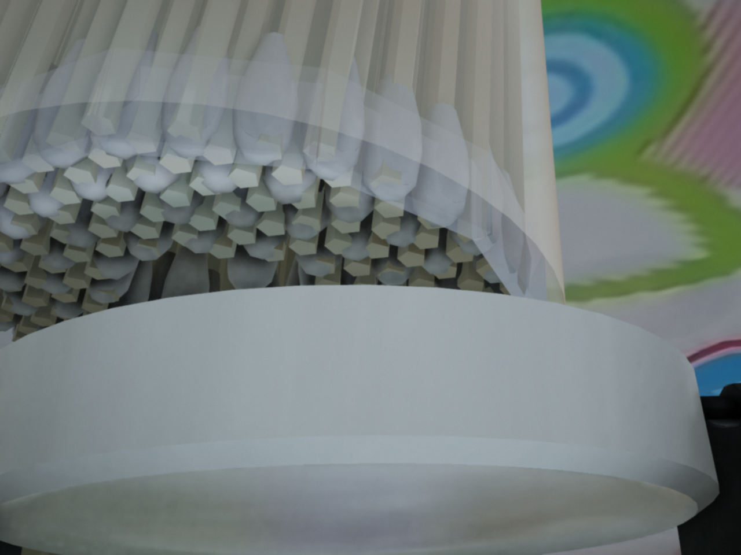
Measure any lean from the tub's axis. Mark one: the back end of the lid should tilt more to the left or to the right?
left
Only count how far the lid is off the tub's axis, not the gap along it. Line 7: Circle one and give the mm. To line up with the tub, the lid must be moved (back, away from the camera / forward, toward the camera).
Forward, toward the camera, 1.4 mm
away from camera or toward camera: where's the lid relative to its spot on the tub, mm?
away from camera, 1.4 mm
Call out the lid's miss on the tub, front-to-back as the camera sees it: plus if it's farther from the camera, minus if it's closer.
+1.4 mm
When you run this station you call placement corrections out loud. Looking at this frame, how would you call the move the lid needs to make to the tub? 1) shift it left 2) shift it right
1
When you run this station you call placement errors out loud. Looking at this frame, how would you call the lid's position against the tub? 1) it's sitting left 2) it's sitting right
2
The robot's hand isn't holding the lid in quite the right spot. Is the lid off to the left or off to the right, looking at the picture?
It's off to the right.
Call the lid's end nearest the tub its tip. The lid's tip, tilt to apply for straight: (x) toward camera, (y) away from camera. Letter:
y
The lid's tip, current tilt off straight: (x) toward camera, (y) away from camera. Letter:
x
